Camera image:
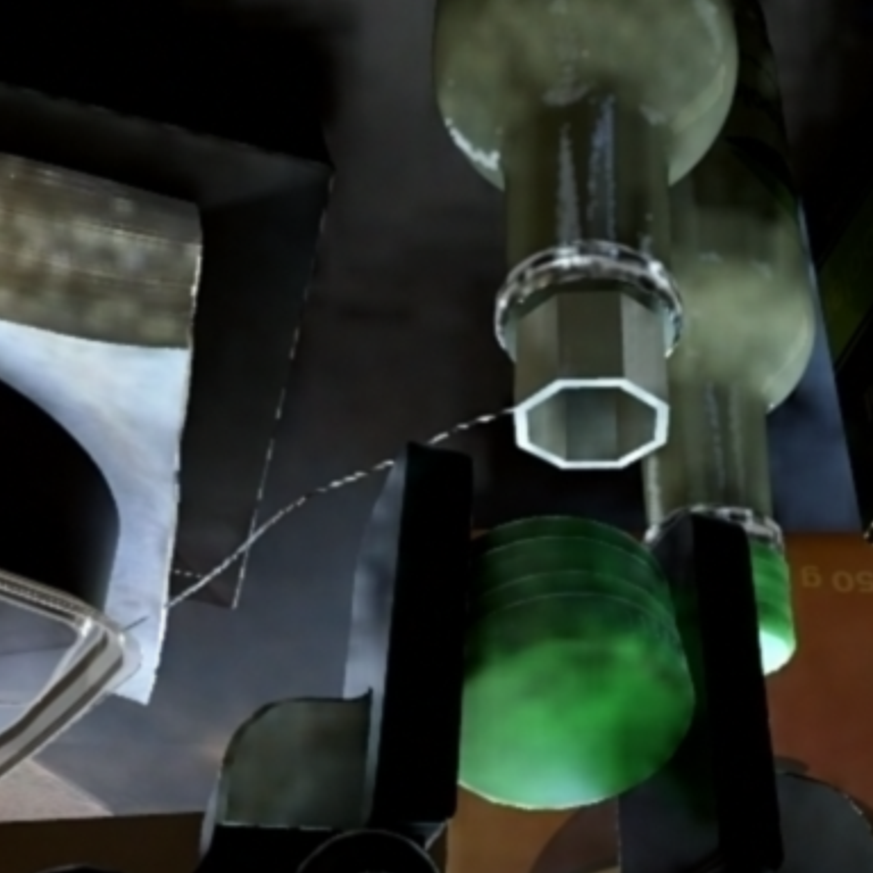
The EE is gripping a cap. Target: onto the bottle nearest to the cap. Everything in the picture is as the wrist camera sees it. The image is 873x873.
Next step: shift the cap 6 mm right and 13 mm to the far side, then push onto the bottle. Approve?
No. Tilt the cap's tail end 7.3 deg left and 19.5 deg to the far side, pivoting on its leading end. Then make that move, and guide it straight on.
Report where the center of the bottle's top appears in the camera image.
(592, 425)
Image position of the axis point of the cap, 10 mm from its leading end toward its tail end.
(554, 673)
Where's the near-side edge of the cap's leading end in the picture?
(534, 508)
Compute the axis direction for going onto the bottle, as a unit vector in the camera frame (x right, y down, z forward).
[0.01, -0.84, 0.54]
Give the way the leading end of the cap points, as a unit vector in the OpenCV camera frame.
[-0.11, -0.60, 0.79]
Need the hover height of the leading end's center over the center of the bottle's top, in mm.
32
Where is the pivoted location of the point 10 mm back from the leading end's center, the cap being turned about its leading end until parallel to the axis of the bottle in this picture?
(542, 693)
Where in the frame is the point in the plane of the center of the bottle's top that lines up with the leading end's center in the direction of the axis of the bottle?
(544, 363)
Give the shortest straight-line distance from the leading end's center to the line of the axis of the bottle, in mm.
14
